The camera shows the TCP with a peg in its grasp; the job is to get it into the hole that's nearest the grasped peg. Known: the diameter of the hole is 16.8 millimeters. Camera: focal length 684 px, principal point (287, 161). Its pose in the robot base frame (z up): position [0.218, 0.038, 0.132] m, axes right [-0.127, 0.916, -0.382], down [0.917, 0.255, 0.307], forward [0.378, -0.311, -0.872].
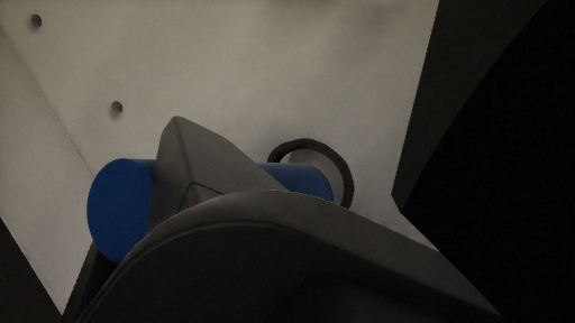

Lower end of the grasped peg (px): (302, 201)
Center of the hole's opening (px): (308, 184)
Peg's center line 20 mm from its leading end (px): (242, 204)
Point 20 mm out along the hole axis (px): (273, 218)
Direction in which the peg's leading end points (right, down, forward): [0.57, 0.02, 0.82]
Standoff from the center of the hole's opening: 13.0 mm
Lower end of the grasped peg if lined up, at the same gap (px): (286, 205)
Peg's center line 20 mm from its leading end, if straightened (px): (262, 240)
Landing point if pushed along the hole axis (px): (323, 180)

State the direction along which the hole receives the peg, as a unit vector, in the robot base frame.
[0.00, 0.00, -1.00]

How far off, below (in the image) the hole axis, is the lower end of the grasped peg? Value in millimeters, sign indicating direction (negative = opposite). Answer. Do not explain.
-1.5

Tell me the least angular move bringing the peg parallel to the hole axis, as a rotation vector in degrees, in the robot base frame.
[-16, 15, 0]

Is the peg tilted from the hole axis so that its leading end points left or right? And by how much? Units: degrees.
13 degrees right

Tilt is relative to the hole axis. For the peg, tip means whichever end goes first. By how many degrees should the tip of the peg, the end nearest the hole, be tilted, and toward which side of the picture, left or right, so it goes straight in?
13° to the left

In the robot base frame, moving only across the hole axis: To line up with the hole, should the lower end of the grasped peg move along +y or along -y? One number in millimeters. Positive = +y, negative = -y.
-3.3

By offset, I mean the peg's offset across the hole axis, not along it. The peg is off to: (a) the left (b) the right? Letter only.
b

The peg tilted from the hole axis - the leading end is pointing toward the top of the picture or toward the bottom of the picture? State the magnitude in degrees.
17 degrees down

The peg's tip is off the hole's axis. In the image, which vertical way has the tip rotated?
Down
